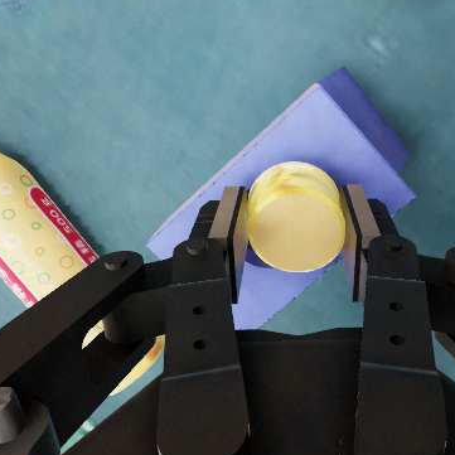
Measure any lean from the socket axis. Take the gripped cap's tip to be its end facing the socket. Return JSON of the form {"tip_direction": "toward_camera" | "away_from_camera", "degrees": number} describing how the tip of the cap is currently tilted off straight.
{"tip_direction": "toward_camera", "degrees": 9}
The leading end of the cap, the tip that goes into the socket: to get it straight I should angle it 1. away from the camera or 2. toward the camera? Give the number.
1
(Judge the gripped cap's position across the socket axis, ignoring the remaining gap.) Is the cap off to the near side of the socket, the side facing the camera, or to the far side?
near
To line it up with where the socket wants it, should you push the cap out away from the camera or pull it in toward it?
Push out
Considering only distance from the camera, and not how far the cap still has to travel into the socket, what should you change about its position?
Move it farther from the camera
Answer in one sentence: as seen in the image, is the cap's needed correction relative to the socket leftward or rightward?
Its needed correction is leftward.
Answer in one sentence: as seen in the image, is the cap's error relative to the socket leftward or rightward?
Its error is rightward.
